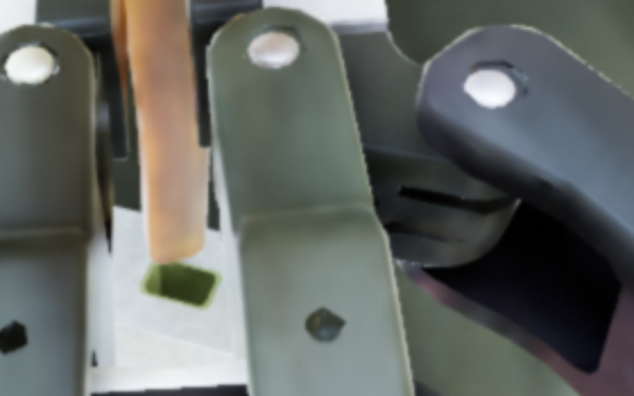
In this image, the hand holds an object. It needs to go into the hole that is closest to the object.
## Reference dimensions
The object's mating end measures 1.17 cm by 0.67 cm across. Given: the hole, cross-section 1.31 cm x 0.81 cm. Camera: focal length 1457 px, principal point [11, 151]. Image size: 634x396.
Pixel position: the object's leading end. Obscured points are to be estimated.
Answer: [175, 248]
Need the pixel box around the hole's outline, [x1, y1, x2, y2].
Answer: [145, 260, 215, 305]
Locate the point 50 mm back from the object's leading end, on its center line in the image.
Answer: [167, 134]
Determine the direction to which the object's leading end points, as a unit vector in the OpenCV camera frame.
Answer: [0.13, 0.43, 0.90]
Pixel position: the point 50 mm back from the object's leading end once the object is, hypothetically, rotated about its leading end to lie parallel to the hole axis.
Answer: [161, 81]
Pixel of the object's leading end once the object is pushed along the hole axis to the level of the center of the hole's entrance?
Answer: [178, 281]
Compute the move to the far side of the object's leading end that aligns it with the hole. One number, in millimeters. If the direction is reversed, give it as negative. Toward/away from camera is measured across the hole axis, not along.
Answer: 0
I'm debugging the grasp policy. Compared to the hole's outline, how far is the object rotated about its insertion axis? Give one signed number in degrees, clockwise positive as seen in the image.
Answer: -34°
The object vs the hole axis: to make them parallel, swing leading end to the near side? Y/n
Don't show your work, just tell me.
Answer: yes
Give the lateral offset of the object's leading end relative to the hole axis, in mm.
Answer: 0 mm
